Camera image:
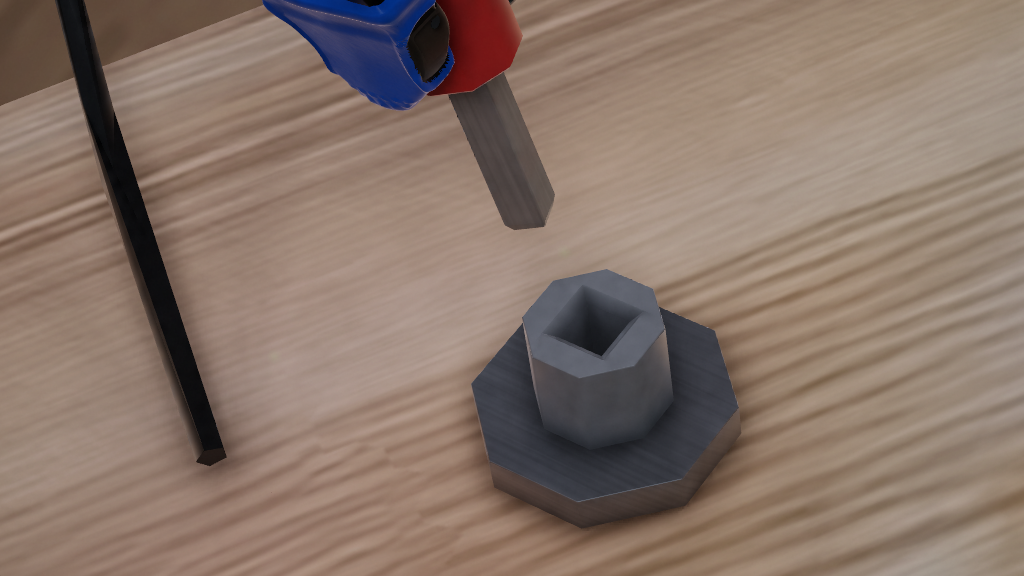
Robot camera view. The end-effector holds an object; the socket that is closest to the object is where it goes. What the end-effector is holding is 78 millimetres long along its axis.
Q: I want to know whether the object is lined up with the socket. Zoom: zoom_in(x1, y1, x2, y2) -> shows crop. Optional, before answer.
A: zoom_in(380, 40, 800, 460)
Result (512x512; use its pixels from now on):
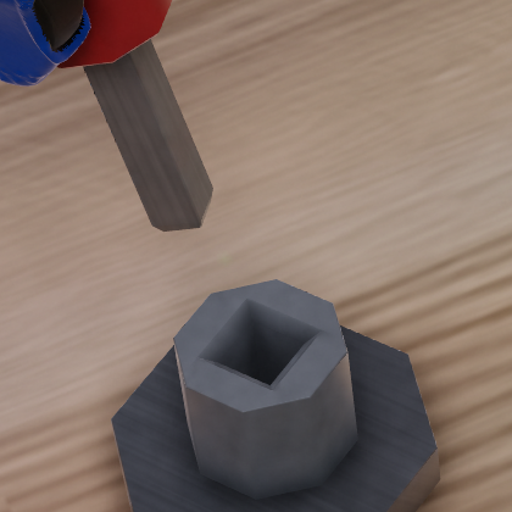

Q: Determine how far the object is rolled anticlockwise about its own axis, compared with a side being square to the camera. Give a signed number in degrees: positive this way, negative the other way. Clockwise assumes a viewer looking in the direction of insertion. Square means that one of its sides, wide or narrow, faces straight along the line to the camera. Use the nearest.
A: -28

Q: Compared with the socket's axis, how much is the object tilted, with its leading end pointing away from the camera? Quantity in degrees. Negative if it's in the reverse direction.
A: -11

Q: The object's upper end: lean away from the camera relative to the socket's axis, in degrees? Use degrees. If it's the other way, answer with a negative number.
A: 11

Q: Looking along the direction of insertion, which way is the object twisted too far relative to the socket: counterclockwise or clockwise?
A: counterclockwise

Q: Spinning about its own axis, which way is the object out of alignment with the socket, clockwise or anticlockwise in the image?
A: It's out anticlockwise.

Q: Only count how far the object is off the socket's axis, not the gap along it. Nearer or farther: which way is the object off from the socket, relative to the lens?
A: Farther

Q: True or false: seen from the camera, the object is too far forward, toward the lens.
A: False

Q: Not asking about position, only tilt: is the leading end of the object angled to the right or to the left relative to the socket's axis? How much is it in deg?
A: right, 12°

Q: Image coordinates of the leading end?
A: (187, 217)

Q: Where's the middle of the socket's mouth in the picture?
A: (259, 343)

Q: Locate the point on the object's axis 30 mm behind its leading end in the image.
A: (115, 50)

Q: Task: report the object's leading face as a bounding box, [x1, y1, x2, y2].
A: [157, 198, 216, 236]

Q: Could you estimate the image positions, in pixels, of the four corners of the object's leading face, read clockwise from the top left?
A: (170, 203), (216, 198), (204, 231), (157, 236)

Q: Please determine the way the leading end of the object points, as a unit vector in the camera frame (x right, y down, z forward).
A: [0.33, 0.75, 0.58]

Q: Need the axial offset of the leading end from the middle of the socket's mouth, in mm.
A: 25.7 mm

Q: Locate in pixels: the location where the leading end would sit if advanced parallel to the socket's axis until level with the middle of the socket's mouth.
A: (206, 337)

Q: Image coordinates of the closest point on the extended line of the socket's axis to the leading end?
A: (242, 223)
